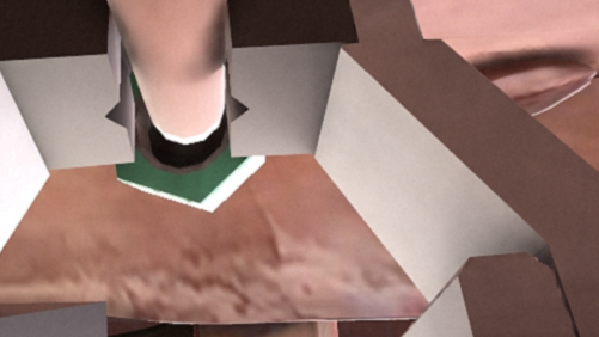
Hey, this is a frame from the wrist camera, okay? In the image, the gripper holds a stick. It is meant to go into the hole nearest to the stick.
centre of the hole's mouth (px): (181, 119)
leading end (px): (187, 105)
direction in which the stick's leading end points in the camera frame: [-0.02, 0.15, 0.99]
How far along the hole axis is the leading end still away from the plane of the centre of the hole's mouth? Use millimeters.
Can't tell exactly when looking along the axis: probably 15 to 28 mm. A side view would settle it.
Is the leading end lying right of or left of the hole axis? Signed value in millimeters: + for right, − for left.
+3
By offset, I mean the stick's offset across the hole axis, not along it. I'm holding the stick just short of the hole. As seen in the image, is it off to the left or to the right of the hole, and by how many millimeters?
To the right, 3 mm
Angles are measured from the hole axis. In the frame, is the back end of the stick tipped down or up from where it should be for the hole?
down
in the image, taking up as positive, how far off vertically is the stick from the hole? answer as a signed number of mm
-1 mm
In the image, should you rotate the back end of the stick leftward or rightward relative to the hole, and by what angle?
Leftward, 5°
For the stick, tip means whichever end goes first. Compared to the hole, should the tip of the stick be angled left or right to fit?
Right.
